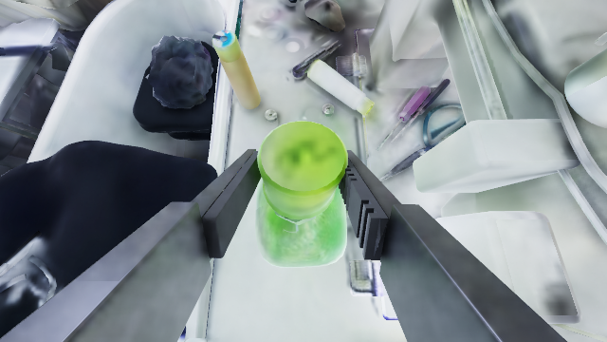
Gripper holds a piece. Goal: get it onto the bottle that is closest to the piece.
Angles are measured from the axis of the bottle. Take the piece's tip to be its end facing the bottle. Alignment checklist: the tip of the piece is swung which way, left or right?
left
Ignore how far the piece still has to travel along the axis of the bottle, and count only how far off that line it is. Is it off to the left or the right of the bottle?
right
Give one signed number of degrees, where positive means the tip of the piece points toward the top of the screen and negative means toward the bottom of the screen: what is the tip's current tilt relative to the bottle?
-10
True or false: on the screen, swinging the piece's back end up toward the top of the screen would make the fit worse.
True
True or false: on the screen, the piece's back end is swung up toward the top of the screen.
True
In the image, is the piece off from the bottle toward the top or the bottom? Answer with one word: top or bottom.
top
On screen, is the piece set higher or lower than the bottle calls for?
higher
